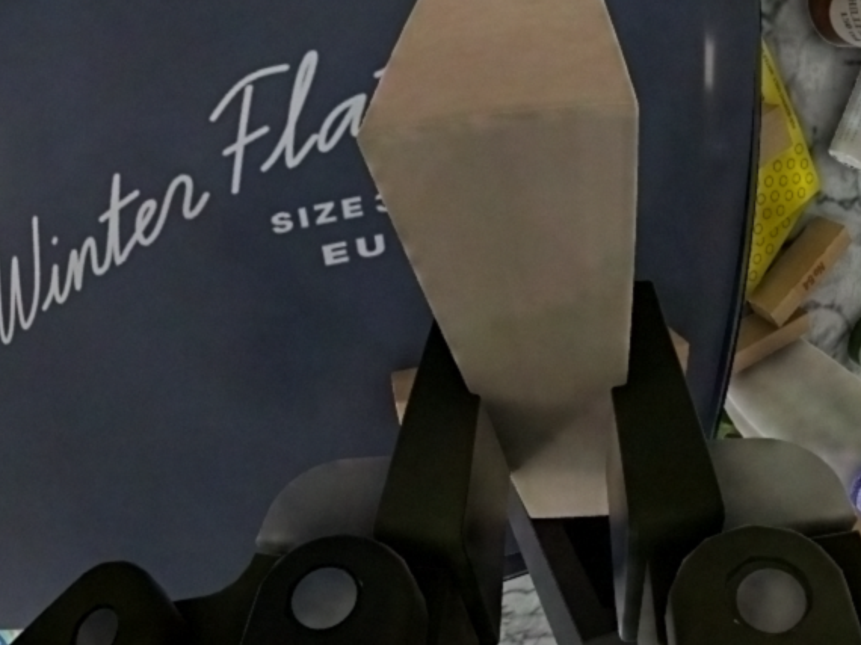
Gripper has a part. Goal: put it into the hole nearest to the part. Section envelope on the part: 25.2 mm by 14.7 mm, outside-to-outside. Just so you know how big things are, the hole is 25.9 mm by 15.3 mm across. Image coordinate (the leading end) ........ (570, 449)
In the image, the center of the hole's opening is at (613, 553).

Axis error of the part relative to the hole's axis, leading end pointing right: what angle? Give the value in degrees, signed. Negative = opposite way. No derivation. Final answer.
1
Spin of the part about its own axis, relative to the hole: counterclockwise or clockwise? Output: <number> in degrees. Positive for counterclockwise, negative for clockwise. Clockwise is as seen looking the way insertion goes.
-19
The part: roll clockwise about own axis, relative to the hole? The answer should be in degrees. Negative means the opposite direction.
19
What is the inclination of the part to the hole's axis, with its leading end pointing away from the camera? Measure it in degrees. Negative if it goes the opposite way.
29
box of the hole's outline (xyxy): [561, 505, 671, 609]
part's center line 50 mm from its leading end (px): (541, 262)
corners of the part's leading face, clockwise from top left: (529, 390), (606, 385), (614, 515), (529, 519)
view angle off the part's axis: 22°
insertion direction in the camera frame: [0.07, 0.85, 0.52]
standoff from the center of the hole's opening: 3.03 cm
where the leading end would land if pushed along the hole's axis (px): (571, 557)
